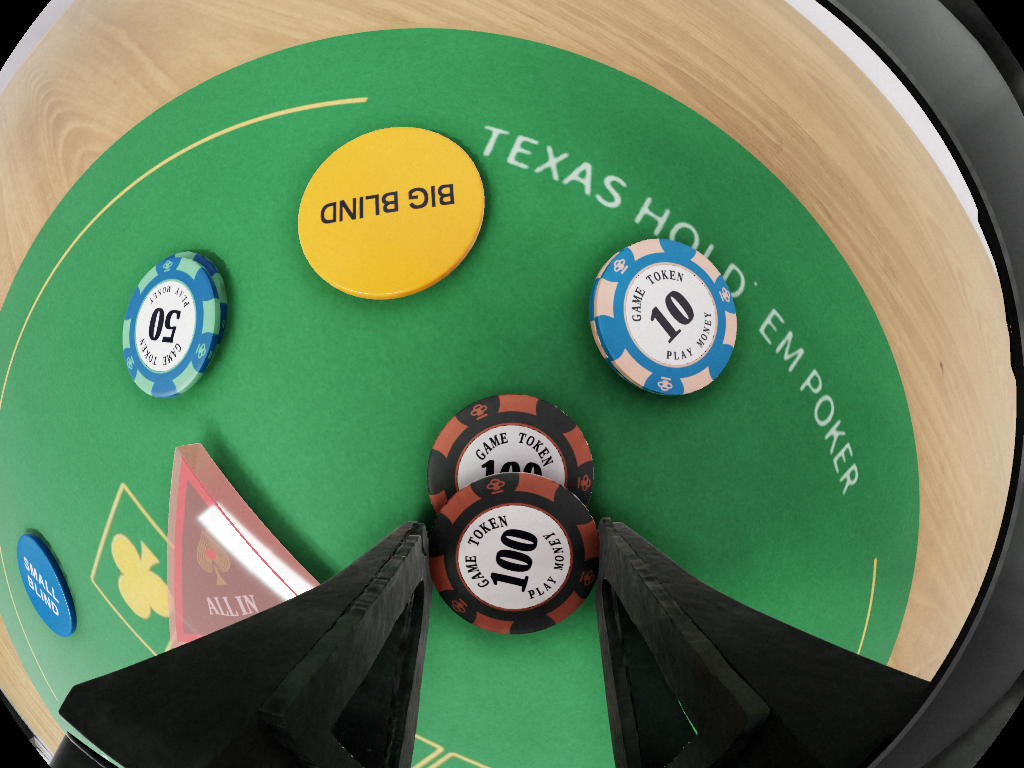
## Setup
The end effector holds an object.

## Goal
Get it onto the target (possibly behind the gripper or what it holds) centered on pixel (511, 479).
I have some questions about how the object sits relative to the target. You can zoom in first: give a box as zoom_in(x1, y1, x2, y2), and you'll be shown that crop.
zoom_in(250, 220, 730, 700)
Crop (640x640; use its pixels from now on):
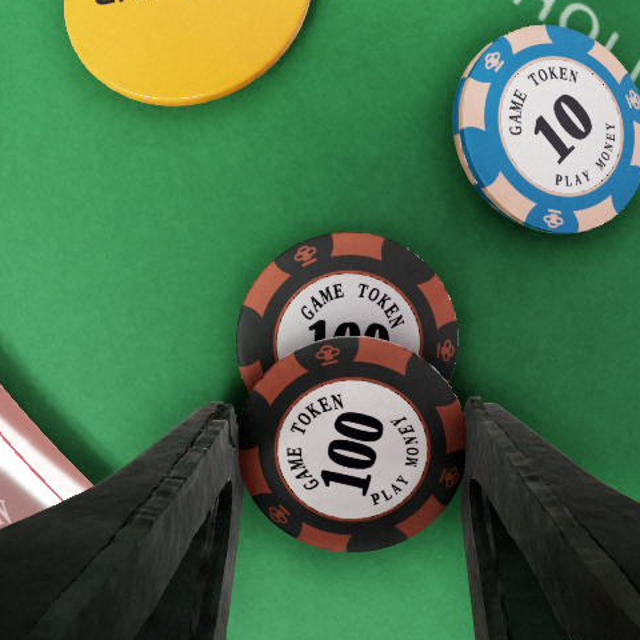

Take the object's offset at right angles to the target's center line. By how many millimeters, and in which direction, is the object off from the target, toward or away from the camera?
17.1 mm away from the camera

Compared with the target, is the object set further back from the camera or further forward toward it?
Further back

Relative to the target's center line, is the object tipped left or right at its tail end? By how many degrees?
Left, 3°

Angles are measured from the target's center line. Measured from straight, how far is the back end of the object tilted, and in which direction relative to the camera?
6°, toward the camera

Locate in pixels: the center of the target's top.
[349, 345]

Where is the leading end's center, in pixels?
[352, 446]

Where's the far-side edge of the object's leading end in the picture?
[378, 543]

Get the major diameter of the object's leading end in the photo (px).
226 px

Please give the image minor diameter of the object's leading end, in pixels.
210 px

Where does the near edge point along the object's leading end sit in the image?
[324, 338]

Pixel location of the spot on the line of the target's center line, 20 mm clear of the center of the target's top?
[359, 375]

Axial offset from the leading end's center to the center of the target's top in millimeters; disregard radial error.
Hard to tell from nearly end-on: about 0 to 8 mm. A side view would help.

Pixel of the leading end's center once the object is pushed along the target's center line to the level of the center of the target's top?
[350, 439]
